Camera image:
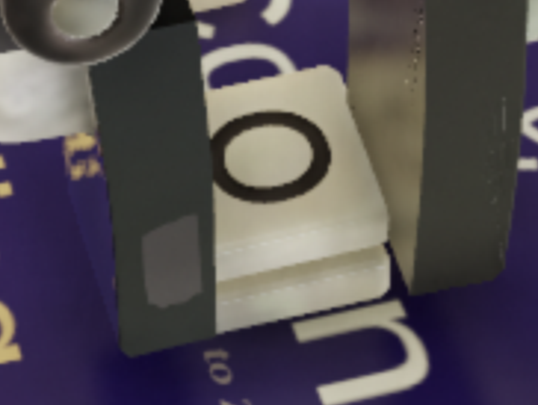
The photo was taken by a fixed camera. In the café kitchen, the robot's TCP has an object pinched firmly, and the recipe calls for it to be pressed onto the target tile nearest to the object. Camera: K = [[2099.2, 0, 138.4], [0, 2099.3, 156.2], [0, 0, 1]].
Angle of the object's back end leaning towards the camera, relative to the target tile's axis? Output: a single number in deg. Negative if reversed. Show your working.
Leading end at x=267, y=184
10 mm back along its center line: x=267, y=118
If it were straight, that would be at x=263, y=104
The difference has a component of 12.1 px nearer to the camera
At about 7.34 px/mm, that's 12.1 / 7.34 = 1.6 mm
Its back end leans asin(1.6 / 10) = 9° that way, so its leading end points further from the camera
Answer: 9

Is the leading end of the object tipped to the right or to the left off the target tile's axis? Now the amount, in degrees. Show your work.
Leading end at x=267, y=184
10 mm back along its center line: x=267, y=118
If it were straight, that would be at x=263, y=104
The difference has a component of 3.0 px to the right
At about 11.06 px/mm, that's 3.0 / 11.06 = 0.3 mm
Its back end leans asin(0.3 / 10) = 2° that way, so its leading end points to the left
Answer: 2° left

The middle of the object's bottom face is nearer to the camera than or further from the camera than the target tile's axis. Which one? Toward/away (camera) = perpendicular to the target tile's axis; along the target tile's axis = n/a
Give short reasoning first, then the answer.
Leading end at x=267, y=184, target tile at x=268, y=216
Gap along the axis ≈ 6.2 mm
Pushed straight on, it lands at x=269, y=230
Its miss has a component of 14.6 px nearer to the camera
Scale that way ≈ 7.3 px/mm
Offset = 14.6 / 7.3 = 2.0 mm
Answer: nearer

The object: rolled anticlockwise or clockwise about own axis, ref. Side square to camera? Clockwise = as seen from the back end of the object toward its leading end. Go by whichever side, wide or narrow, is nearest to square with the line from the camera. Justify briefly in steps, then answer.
Across its leading end, its midline runs from x=168, y=206 to x=365, y=162
Square to the camera, that would run from x=165, y=184 to x=370, y=184
So it's rolled about 16° anticlockwise
Answer: anticlockwise

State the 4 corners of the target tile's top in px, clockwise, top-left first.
x=148, y=171, x=335, y=131, x=395, y=263, x=196, y=308

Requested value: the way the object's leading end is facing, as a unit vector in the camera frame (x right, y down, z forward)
[0.05, 0.61, 0.79]

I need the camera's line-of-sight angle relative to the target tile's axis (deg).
45
